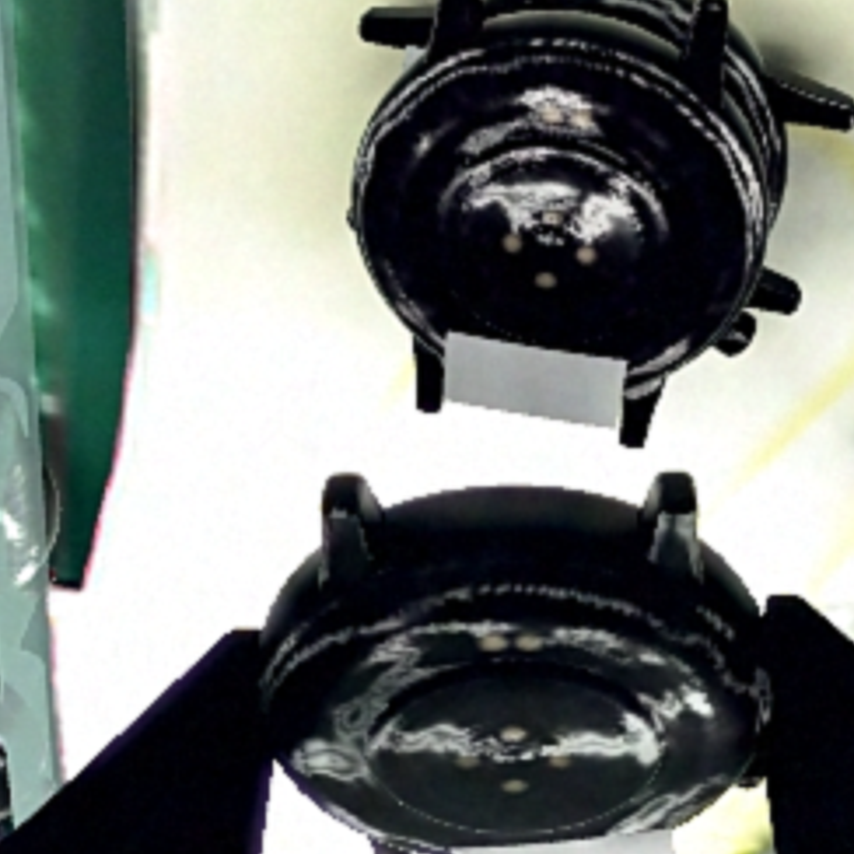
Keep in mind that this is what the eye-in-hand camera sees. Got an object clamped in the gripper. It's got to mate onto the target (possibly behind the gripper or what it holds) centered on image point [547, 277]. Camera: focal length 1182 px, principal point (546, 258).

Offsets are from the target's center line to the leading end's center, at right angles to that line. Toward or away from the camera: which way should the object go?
Toward the camera
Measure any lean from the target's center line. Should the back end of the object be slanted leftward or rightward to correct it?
It should be slanted leftward.
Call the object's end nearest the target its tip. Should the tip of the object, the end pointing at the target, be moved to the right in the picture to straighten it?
Yes
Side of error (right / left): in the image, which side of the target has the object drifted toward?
Right
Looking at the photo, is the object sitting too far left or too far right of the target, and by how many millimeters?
Too far right, 4.7 mm
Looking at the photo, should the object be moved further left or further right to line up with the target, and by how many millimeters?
Further left, 4.7 mm
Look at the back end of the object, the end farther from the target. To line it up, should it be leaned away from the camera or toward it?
Toward it
